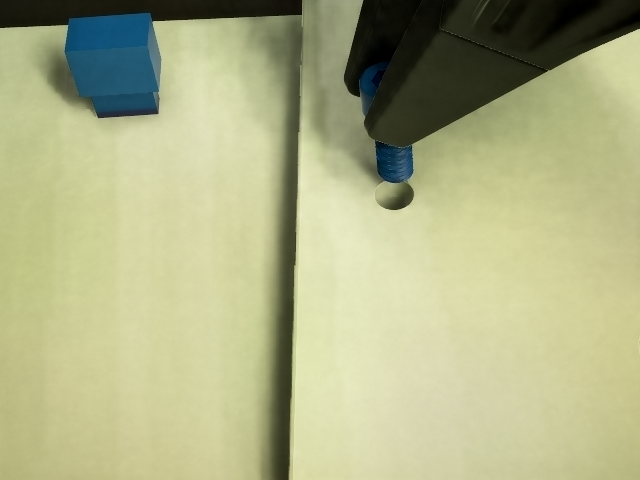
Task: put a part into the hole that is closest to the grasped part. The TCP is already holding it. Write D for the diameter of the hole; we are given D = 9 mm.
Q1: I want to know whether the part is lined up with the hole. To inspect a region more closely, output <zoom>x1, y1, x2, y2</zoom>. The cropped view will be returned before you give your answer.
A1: <zoom>380, 120, 480, 220</zoom>
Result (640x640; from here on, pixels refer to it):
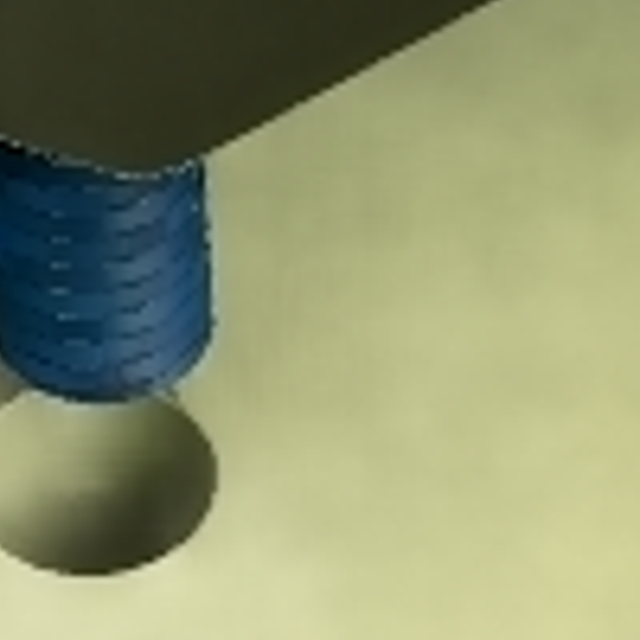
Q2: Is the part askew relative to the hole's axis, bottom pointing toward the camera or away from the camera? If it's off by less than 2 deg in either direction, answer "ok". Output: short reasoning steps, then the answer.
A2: If it were straight, the part would be seen about 40° from end-on
It's seen about 44° from end-on
Its rear end leans 44 - 40 = 4° away from the camera, so its bottom points toward the camera
So: toward
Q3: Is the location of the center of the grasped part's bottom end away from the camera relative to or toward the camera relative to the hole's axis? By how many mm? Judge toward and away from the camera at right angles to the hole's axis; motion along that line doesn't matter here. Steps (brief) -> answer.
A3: Bottom at (99, 327), hole at (89, 474)
Gap along the axis ≈ 3.5 mm
Pushed straight in, it lands at (100, 388)
Its miss has a component of 85.9 px away from the camera
Scale that way ≈ 21.22 px/mm
Offset = 85.9 / 21.22 = 4.0 mm
So: away, 4.0 mm
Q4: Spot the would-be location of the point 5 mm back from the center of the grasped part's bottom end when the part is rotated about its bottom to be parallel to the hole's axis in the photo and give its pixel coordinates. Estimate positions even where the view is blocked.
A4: (97, 238)
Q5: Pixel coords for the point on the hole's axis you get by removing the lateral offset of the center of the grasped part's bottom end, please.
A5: (88, 414)
